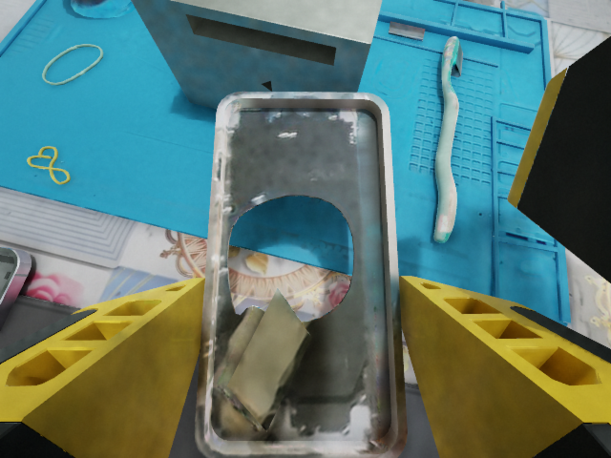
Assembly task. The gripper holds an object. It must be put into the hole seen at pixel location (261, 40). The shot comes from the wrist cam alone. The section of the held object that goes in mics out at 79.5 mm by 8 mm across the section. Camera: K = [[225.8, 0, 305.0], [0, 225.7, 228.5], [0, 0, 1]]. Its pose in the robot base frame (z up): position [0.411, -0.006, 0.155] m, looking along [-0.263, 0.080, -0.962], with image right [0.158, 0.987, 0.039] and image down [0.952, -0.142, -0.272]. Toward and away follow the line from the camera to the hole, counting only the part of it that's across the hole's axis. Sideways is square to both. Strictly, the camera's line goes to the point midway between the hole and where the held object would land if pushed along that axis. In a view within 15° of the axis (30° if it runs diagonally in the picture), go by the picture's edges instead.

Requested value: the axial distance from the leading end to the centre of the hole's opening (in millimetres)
32 mm
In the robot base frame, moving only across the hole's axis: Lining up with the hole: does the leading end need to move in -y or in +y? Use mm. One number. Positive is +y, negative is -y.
-29
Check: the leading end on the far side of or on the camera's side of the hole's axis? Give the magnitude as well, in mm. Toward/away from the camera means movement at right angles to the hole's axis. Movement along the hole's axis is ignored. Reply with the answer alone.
camera's side, 14 mm
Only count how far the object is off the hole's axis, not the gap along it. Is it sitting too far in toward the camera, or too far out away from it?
Too far in toward the camera
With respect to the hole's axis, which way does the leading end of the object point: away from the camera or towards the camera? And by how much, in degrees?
towards, 1 deg
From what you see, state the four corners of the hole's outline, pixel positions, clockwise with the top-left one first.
(185, 14), (336, 47), (333, 65), (193, 34)
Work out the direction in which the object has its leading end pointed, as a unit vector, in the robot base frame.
[-0.98, 0.16, 0.13]
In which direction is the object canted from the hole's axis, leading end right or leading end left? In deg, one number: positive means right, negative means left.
-16
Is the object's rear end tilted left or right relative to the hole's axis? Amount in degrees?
right, 16 deg
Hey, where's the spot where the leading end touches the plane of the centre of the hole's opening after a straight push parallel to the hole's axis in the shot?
(319, 50)
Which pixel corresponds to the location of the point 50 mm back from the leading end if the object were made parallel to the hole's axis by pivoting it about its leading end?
(272, 189)
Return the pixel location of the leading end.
(303, 98)
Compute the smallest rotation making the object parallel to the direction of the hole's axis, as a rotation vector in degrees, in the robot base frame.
[-3, -7, -15]
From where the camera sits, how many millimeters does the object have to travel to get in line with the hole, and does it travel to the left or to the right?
29 mm, to the left
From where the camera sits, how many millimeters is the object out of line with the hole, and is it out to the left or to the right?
29 mm, to the right
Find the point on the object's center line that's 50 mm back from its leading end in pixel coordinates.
(302, 198)
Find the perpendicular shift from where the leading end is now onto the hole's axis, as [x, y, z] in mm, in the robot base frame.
[-12.9, -29.0, -1.9]
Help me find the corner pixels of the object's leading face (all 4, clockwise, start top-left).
(230, 91), (376, 92), (371, 104), (235, 103)
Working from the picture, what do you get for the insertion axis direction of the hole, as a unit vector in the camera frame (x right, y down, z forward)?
[0.25, -0.93, 0.27]
